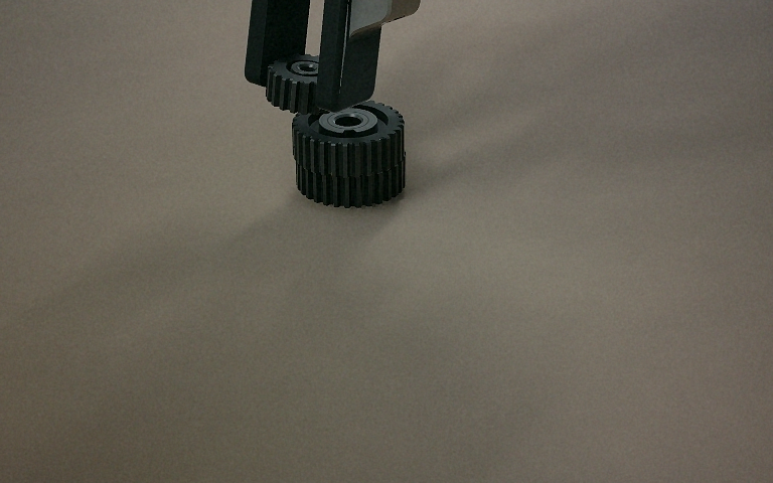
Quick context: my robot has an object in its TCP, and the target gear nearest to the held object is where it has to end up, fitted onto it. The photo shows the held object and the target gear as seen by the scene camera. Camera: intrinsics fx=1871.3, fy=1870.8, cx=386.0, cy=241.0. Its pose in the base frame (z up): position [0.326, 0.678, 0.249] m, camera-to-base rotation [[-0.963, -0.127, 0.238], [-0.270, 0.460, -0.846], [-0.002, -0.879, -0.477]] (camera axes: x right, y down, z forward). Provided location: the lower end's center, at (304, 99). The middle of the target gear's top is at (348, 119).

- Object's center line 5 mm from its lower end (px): (306, 83)
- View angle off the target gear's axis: 65°
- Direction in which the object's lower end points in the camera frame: [-0.10, 0.88, 0.46]

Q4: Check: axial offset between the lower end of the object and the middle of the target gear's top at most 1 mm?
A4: No
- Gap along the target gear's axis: 10.1 mm
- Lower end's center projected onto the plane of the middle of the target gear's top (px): (305, 131)

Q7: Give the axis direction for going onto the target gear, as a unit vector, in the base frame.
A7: [0.00, 0.00, -1.00]

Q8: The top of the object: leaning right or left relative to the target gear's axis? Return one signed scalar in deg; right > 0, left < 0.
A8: +6

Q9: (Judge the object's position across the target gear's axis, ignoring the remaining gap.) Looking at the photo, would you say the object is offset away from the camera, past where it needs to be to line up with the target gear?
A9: No

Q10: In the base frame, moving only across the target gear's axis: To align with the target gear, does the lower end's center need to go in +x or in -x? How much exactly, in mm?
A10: 9.4 mm -x

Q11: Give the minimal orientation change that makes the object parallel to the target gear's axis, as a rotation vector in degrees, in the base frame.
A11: [-3, 5, 0]
